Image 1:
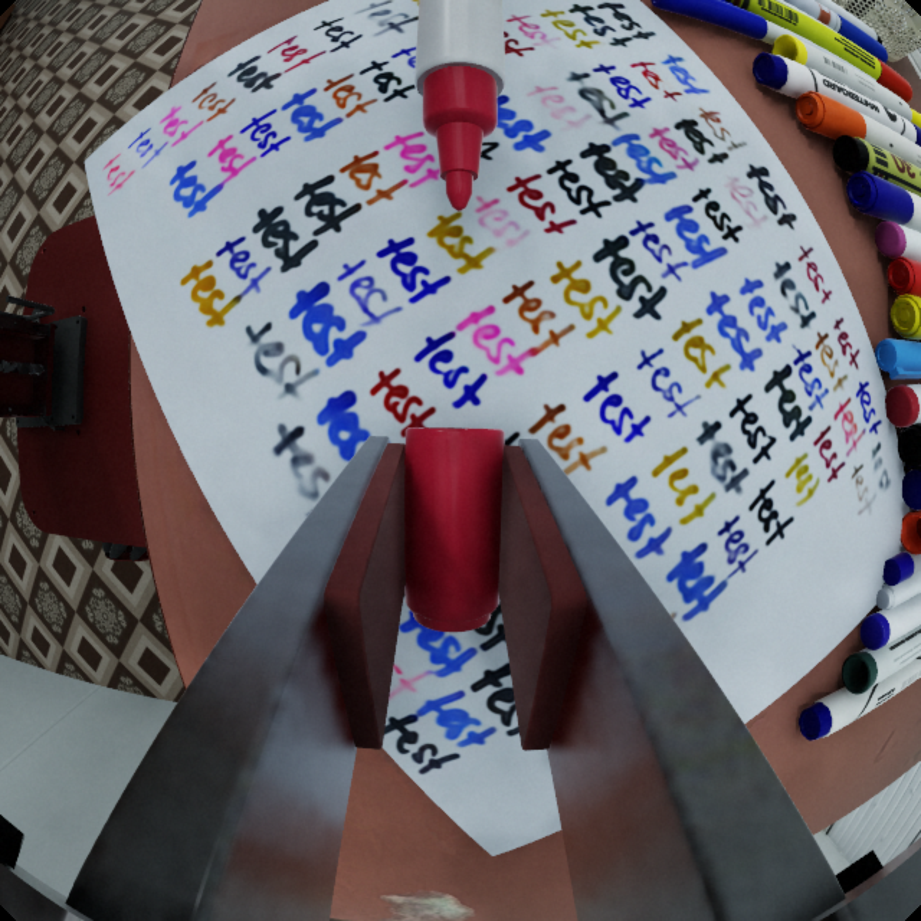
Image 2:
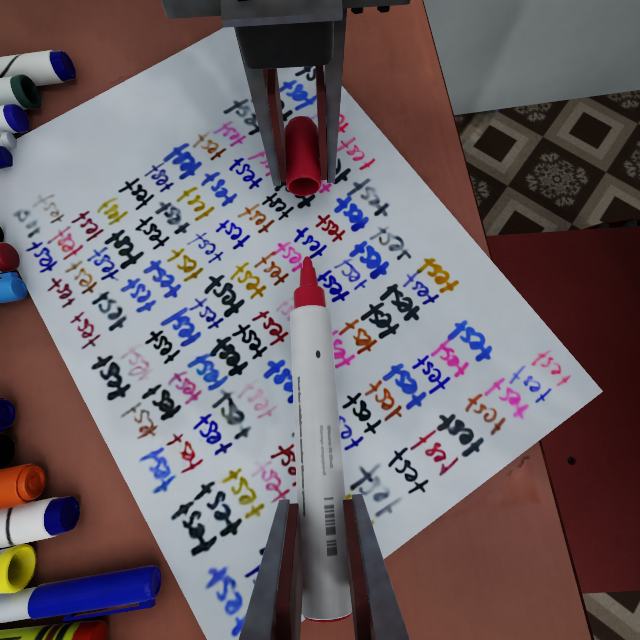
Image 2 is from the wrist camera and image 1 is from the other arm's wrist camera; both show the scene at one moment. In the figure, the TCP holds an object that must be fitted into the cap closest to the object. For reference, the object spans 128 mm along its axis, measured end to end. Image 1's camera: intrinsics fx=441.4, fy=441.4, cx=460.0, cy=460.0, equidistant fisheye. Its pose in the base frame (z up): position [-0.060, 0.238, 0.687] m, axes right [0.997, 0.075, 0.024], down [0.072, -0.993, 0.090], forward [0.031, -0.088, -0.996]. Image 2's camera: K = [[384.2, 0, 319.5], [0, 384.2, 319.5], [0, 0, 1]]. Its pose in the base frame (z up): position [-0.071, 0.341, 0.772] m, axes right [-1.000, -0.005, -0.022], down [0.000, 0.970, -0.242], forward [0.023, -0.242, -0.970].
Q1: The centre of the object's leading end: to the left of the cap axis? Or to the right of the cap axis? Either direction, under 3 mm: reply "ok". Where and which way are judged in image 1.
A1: ok
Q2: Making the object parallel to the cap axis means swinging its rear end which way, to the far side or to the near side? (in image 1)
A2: far side
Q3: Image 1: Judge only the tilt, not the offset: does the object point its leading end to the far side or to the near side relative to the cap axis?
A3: far side
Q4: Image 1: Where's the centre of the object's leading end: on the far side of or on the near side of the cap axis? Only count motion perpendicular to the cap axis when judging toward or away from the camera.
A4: near side
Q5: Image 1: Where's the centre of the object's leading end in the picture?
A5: (459, 211)
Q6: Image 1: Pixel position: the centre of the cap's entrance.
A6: (455, 428)
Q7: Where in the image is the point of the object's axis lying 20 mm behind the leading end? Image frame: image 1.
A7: (459, 114)
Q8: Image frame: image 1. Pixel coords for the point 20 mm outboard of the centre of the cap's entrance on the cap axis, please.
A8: (457, 309)
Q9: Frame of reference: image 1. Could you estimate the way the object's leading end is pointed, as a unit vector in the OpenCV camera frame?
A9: [-0.01, 0.98, 0.22]
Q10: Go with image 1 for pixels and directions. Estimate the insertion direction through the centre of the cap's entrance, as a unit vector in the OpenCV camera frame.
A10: [-0.02, 1.00, 0.08]
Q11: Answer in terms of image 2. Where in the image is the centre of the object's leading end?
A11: (307, 256)
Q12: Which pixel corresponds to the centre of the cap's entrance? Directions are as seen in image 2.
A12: (303, 186)
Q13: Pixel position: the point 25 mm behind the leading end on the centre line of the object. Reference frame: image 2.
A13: (310, 309)
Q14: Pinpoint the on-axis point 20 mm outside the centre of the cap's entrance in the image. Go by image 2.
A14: (305, 225)
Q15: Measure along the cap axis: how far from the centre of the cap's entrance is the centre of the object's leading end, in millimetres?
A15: 37 mm
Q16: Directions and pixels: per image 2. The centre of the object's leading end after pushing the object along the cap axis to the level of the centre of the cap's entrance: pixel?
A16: (303, 181)
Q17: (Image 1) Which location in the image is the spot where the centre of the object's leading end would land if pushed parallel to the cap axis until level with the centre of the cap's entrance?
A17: (454, 428)
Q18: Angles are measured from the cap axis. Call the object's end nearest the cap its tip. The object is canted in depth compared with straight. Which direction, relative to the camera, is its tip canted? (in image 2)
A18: Away from the camera
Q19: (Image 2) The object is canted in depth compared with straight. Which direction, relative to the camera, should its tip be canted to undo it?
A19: Toward the camera
